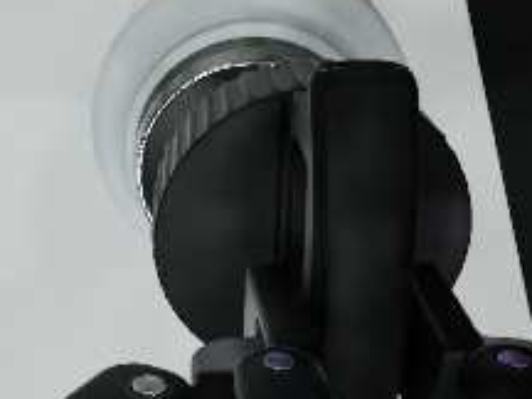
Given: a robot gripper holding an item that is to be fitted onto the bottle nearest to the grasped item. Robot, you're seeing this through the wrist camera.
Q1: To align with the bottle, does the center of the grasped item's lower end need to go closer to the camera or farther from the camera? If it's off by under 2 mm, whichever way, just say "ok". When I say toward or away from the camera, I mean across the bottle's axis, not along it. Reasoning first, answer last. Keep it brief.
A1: Leading end at (298, 201), bottle at (252, 177)
Gap along the axis ≈ 9.2 mm
Pushed straight on, it lands at (296, 187)
Its miss has a component of 13.2 px farther from the camera
Scale that way ≈ 3.86 px/mm
Offset = 13.2 / 3.86 = 3.4 mm
=> closer
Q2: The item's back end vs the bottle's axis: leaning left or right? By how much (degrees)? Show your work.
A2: Leading end at (298, 201)
50 mm back along its center line: (336, 310)
If it were straight, that would be at (310, 302)
The difference has a component of 25.9 px right
At about 5.41 px/mm, that's 25.9 / 5.41 = 4.8 mm
Its back end leans asin(4.8 / 50) = 6° that way, so its leading end points left
=> 6° right
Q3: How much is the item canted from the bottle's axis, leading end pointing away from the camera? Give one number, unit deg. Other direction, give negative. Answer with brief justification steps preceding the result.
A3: Leading end at (298, 201)
50 mm back along its center line: (336, 310)
If it were straight, that would be at (310, 302)
The difference has a component of 9.5 px farther from the camera
At about 4.69 px/mm, that's 9.5 / 4.69 = 2.0 mm
Its back end leans asin(2.0 / 50) = 2° that way, so its leading end points closer to the camera
=> -2
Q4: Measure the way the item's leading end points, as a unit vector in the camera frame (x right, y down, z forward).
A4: [-0.04, -0.49, 0.87]
